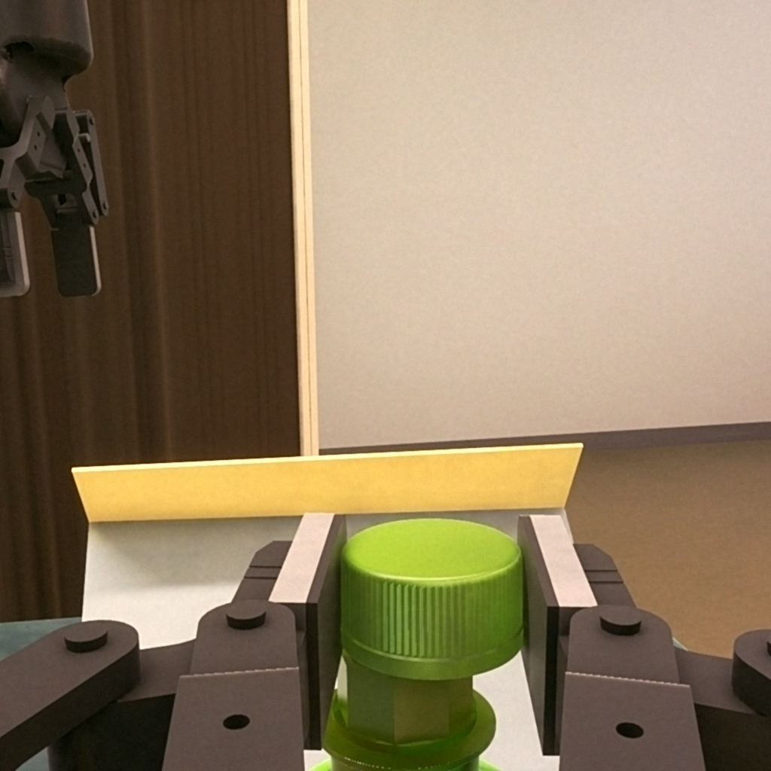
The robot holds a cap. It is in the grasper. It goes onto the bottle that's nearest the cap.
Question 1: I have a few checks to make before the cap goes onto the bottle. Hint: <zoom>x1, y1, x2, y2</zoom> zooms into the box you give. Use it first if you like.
<zoom>270, 431, 610, 771</zoom>
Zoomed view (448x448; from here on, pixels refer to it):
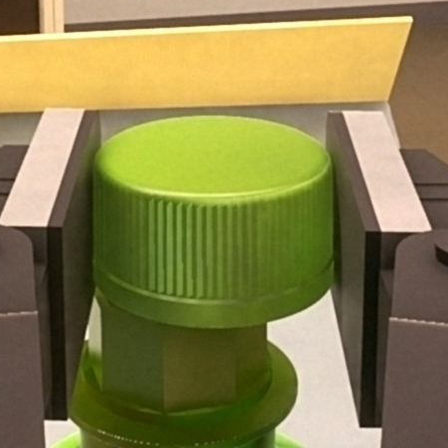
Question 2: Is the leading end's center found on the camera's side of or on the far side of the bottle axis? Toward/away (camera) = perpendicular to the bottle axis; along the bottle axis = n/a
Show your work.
Leading end at [212, 270], bottle at [176, 283]
Gap along the axis ≈ 7.9 mm
Pushed straight on, it lands at [213, 327]
Its miss has a component of 44.4 px towards the camera
Scale that way ≈ 3.61 px/mm
Offset = 44.4 / 3.61 = 12.3 mm
Final answer: Camera's side
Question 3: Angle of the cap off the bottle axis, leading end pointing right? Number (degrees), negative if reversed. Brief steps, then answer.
Leading end at [212, 270]
10 mm back along its center line: [212, 195]
If it were straight, that would be at [212, 195]
The difference has a component of 0.2 px left
At about 8.03 px/mm, that's 0.2 / 8.03 = 0.0 mm
Its tail end leans asin(0.0 / 10) = 0° that way
Final answer: 0
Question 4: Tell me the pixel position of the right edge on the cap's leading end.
[333, 270]
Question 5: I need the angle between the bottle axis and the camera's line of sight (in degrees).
64
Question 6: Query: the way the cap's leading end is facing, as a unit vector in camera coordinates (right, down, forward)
[0.01, 0.98, 0.18]
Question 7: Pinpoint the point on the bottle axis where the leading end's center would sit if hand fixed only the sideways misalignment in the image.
[176, 229]
